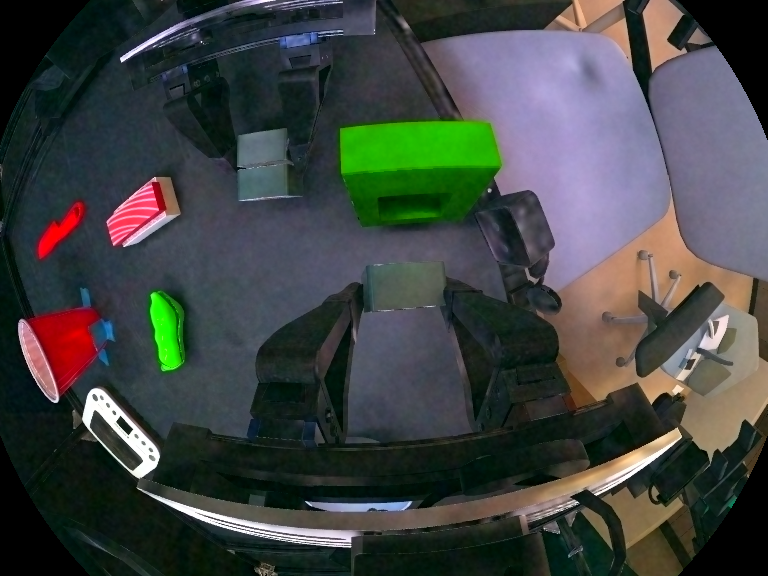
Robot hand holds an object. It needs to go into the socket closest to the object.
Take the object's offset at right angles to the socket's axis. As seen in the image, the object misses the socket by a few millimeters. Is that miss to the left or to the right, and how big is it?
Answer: To the left, 11 mm

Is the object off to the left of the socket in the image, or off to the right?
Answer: It's off to the left.

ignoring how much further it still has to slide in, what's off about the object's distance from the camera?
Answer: it's too close
